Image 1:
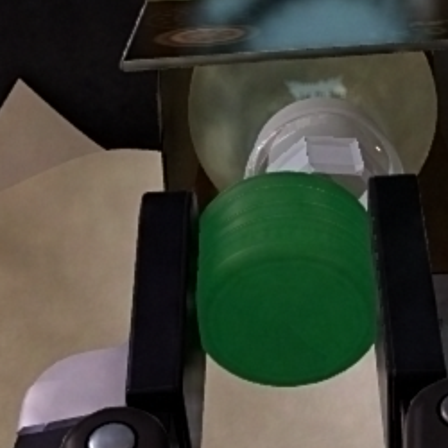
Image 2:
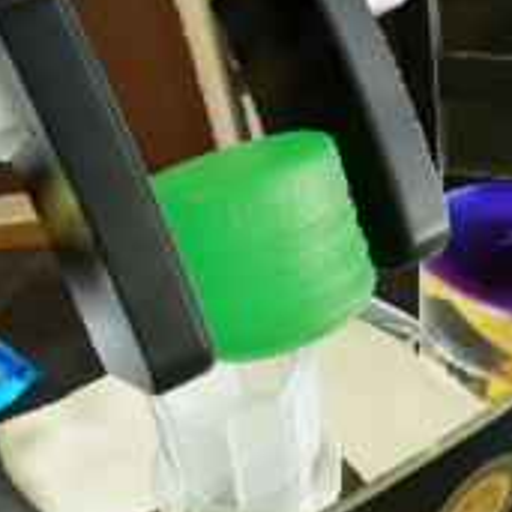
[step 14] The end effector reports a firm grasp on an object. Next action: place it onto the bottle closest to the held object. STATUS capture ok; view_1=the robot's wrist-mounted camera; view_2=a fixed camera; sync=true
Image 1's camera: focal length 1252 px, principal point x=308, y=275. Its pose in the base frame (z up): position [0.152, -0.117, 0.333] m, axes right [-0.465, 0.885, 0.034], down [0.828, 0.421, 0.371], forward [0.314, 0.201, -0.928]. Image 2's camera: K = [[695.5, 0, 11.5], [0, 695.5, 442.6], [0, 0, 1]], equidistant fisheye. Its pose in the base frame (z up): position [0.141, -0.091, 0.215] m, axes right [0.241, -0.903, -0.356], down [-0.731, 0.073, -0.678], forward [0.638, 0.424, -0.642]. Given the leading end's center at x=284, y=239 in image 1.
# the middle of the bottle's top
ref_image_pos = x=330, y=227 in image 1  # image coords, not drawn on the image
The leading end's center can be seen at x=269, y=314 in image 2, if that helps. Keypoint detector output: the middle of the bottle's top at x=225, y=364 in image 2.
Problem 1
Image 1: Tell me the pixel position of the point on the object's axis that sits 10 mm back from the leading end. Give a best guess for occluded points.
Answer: x=286, y=284
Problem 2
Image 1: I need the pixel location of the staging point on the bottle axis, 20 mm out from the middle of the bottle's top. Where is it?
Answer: x=338, y=279
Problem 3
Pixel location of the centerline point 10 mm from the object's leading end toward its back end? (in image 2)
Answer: x=242, y=231
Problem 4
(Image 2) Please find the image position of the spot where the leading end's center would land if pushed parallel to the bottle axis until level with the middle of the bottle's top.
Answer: x=273, y=339
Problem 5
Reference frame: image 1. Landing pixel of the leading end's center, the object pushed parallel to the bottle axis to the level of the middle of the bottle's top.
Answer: x=284, y=230
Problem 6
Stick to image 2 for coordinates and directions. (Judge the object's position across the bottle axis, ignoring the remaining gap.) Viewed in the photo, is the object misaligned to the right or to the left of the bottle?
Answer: Right
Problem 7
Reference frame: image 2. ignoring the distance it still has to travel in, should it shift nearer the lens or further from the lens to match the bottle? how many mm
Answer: nearer the lens, 2.8 mm
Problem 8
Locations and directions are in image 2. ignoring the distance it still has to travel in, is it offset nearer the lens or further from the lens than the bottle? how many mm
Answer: further from the lens, 2.8 mm
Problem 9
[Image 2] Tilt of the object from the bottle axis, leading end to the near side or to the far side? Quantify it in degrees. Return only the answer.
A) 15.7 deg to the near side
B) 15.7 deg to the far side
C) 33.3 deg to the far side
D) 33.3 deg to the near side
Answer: A
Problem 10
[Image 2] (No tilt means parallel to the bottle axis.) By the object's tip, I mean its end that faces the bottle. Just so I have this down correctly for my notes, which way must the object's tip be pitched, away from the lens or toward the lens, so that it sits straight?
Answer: Away
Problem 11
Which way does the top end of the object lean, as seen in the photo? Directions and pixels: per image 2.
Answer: Left
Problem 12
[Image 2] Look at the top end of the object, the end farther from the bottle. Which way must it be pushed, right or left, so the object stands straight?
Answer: Right
